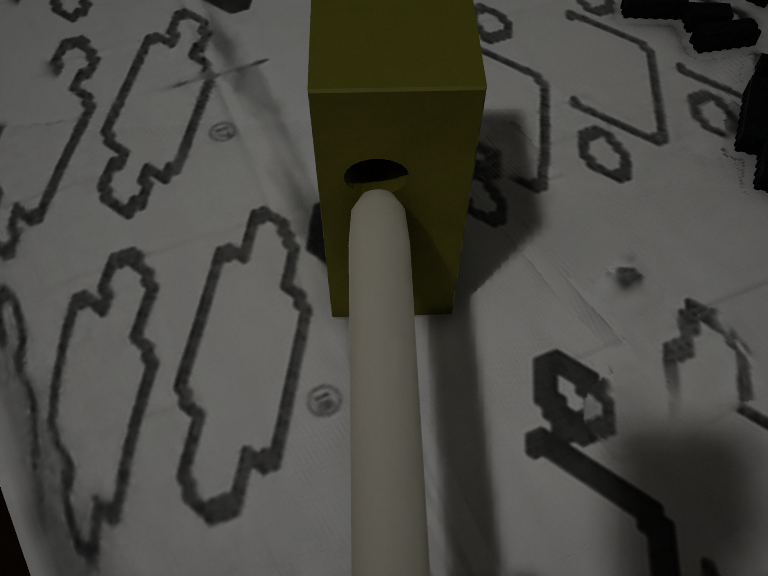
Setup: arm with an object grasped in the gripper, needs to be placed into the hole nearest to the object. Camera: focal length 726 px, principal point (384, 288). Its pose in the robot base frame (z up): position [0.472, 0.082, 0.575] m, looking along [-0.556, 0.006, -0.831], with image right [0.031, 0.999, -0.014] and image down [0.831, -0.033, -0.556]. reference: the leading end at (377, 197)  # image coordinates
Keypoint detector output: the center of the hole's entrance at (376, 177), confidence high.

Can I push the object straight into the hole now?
No. Move the object 3.2 mm closer to the camera. Then guide it straight in.
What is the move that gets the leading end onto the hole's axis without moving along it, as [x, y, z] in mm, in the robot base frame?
[0.0, -0.1, 3.2]
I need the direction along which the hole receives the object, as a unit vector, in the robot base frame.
[-1.00, 0.00, 0.00]
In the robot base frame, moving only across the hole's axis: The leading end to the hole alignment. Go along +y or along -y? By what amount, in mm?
-y, 0.1 mm
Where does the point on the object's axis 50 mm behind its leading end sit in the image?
(385, 416)
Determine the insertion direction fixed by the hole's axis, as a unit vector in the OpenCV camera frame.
[-0.03, -0.83, 0.56]
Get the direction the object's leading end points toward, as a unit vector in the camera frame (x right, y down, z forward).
[-0.03, -0.82, 0.57]
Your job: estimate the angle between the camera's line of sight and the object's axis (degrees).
48.4°
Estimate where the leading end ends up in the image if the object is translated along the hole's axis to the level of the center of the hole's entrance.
(377, 187)
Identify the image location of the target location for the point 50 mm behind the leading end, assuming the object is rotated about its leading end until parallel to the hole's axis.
(385, 418)
